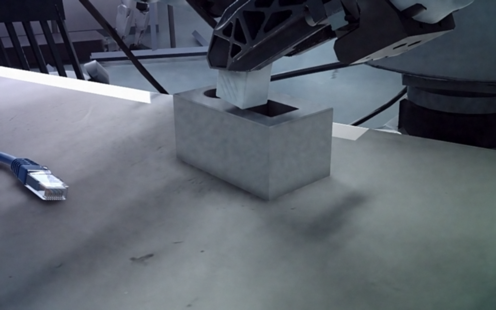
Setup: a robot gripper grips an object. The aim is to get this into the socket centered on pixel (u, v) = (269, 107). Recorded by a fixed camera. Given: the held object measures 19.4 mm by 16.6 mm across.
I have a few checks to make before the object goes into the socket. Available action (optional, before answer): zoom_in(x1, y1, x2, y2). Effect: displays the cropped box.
zoom_in(160, 0, 350, 190)
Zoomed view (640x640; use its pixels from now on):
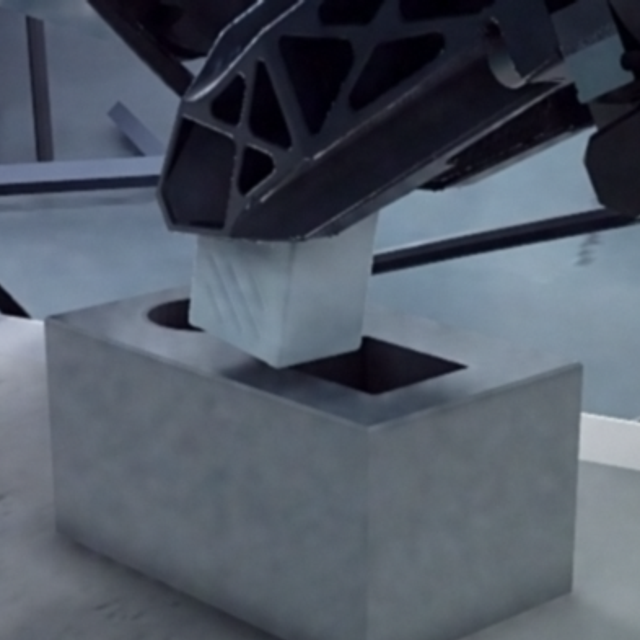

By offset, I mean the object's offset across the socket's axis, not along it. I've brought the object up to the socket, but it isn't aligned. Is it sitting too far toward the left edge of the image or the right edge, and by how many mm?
The left edge, 13.6 mm

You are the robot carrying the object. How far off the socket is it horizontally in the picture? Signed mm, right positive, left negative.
-13.6 mm

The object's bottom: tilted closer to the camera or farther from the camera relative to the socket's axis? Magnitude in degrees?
4° farther

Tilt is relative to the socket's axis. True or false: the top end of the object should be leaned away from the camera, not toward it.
True

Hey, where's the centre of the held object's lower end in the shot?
(273, 337)

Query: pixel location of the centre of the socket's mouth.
(369, 363)

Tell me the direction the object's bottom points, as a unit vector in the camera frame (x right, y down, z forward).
[-0.12, 0.89, 0.44]

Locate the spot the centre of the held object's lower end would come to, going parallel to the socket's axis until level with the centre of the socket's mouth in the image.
(274, 365)

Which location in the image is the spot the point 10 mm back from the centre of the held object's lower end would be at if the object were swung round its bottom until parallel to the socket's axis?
(272, 268)
